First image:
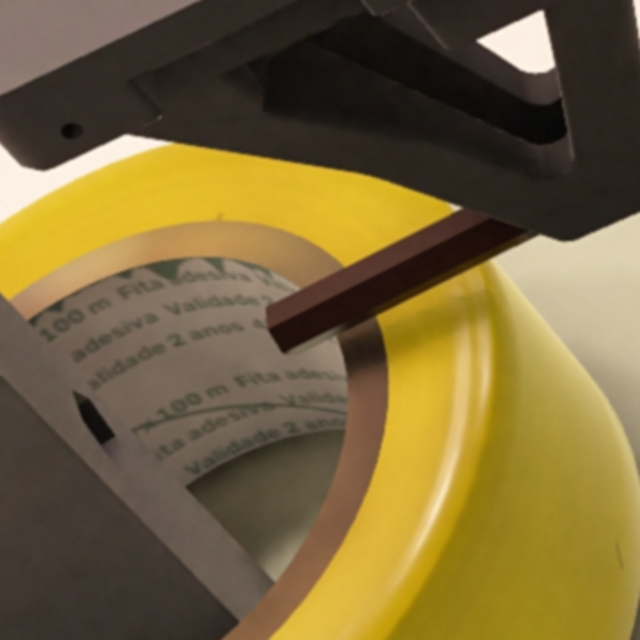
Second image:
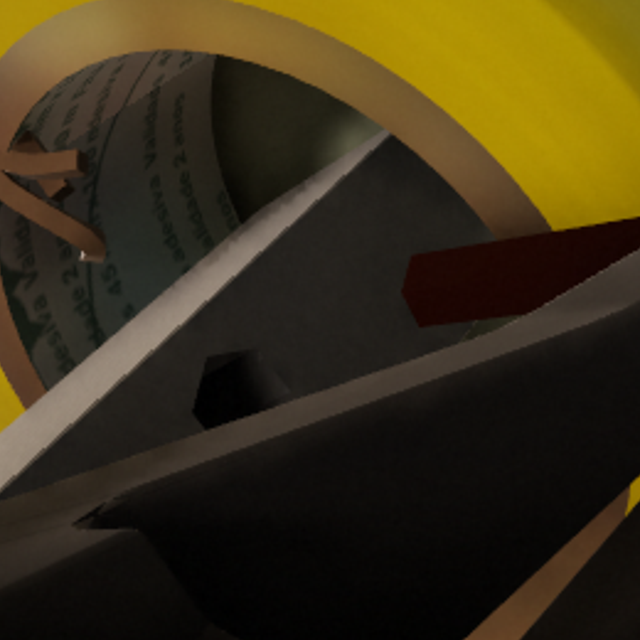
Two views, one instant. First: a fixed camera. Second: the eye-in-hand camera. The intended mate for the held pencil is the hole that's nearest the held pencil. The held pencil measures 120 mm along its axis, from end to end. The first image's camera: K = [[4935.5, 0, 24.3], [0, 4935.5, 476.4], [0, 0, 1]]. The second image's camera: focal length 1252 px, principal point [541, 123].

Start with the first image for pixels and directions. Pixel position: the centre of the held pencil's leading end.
[280, 331]
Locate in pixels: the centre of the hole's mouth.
[99, 427]
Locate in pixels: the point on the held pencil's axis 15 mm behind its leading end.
[376, 283]
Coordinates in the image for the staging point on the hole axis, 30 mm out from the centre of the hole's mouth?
[290, 305]
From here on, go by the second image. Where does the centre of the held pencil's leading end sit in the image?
[428, 289]
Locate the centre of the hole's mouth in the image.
[243, 402]
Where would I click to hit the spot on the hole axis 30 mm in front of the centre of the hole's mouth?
[440, 303]
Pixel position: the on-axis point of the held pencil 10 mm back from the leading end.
[513, 277]
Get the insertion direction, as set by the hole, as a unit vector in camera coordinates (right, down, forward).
[-0.72, 0.42, 0.56]
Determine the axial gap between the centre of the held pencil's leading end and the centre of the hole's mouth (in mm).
27
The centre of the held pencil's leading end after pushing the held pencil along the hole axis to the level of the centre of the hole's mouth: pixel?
[258, 376]
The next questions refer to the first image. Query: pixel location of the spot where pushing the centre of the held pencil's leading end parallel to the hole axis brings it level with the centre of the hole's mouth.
[111, 439]
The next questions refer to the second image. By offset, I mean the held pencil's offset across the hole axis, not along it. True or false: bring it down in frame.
True
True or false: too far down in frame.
False
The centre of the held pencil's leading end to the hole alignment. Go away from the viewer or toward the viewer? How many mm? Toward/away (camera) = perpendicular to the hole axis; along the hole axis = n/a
3 mm toward
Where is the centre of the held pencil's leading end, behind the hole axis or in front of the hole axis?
behind
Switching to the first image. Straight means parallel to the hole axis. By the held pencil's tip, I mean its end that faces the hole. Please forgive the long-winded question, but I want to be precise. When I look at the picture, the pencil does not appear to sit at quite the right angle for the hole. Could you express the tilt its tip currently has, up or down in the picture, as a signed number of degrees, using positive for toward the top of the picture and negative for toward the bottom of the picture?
+6°
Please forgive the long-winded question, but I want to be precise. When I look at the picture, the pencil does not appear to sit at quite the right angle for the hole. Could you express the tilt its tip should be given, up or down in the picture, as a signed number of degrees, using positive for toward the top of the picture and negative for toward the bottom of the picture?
-6°
